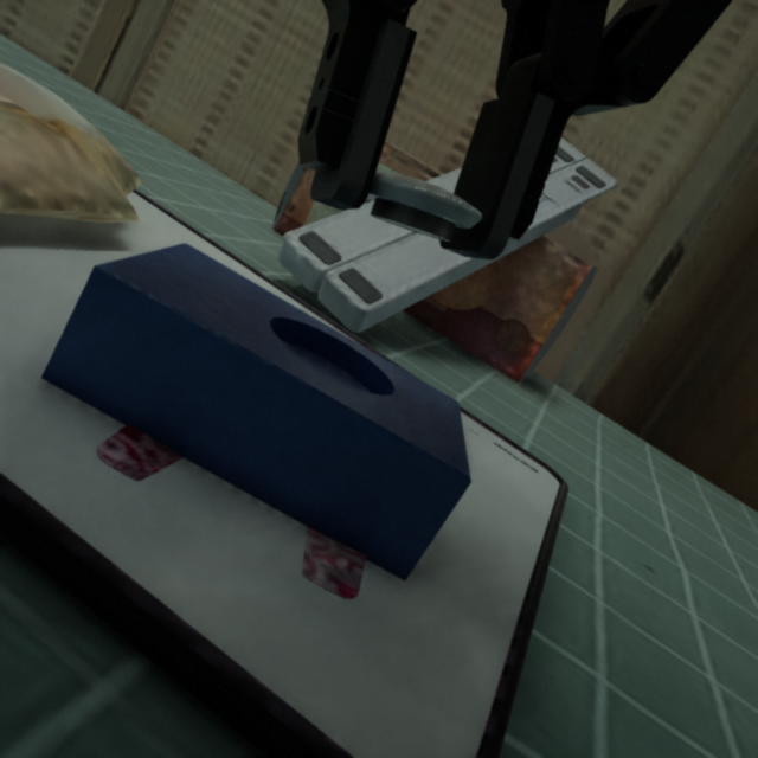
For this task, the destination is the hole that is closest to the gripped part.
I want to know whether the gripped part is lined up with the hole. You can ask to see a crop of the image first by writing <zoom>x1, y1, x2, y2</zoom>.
<zoom>220, 120, 550, 450</zoom>
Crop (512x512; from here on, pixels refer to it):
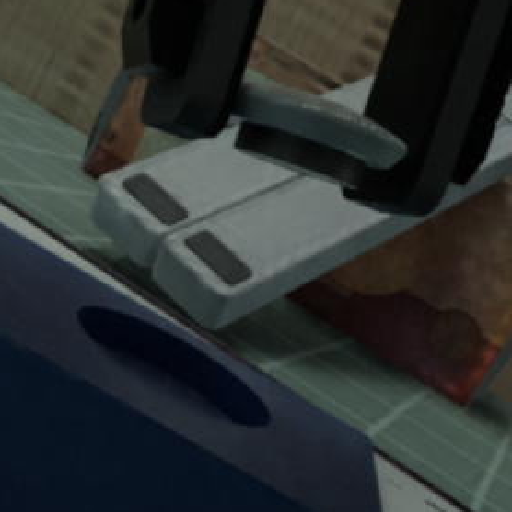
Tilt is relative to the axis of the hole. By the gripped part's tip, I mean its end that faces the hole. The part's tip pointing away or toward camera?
toward
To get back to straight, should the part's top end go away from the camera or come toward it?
Toward
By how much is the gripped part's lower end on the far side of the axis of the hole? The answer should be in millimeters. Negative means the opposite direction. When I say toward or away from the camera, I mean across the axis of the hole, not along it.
0
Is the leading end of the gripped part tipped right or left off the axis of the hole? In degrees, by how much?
right, 12°
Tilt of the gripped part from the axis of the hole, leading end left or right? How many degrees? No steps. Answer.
right, 12°
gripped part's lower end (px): [295, 168]
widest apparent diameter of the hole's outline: 221 px
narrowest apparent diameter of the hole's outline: 55 px
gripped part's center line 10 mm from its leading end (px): [316, 101]
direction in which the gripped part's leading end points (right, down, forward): [-0.31, 0.94, 0.15]
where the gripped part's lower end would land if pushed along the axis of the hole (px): [178, 366]
